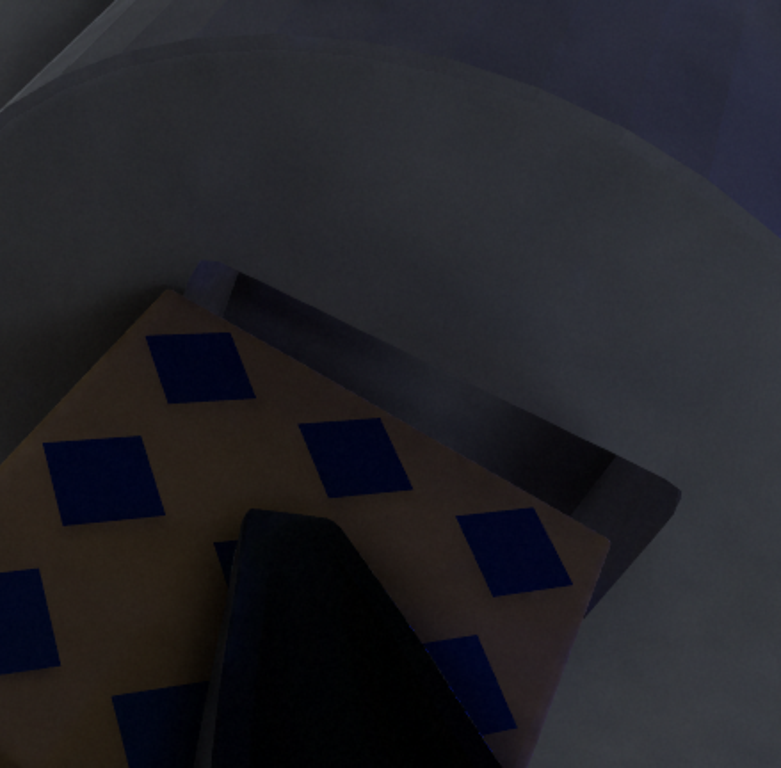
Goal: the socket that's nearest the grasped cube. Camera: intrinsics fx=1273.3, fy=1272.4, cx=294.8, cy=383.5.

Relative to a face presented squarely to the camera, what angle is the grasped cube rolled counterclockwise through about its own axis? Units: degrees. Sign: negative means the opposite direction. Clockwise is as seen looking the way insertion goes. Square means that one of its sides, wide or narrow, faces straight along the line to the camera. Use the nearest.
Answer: 3
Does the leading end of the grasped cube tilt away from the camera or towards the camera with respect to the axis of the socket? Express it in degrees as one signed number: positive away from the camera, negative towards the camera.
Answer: 1
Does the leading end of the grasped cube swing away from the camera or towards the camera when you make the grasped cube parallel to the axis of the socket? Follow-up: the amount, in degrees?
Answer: Towards, 1 degree
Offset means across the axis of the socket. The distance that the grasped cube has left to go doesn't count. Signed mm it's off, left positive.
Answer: 3 mm
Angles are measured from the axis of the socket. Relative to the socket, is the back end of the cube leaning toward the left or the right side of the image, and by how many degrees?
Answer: Toward the left side, 6 degrees
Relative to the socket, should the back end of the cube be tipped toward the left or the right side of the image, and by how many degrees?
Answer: Toward the right side, 6 degrees
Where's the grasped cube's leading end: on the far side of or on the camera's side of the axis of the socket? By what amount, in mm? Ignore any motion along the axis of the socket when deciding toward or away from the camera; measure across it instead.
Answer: Far side, 3 mm
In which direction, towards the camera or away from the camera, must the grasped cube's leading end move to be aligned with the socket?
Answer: Towards
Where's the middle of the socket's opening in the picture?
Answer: (355, 524)
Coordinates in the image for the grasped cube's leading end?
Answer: (315, 549)
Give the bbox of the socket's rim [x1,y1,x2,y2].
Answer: [101, 248, 694, 738]
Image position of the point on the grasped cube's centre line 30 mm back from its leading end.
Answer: (201, 732)
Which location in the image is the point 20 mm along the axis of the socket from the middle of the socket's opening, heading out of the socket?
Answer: (301, 647)
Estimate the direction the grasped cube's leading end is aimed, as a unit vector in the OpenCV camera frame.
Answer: [0.42, -0.57, 0.70]
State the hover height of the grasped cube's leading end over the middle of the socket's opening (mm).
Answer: 4 mm
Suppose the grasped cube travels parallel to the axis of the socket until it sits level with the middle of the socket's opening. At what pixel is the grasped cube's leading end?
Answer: (326, 526)
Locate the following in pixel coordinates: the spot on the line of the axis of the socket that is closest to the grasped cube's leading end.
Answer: (345, 547)
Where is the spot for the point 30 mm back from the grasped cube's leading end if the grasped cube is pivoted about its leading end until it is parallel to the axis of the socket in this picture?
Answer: (224, 748)
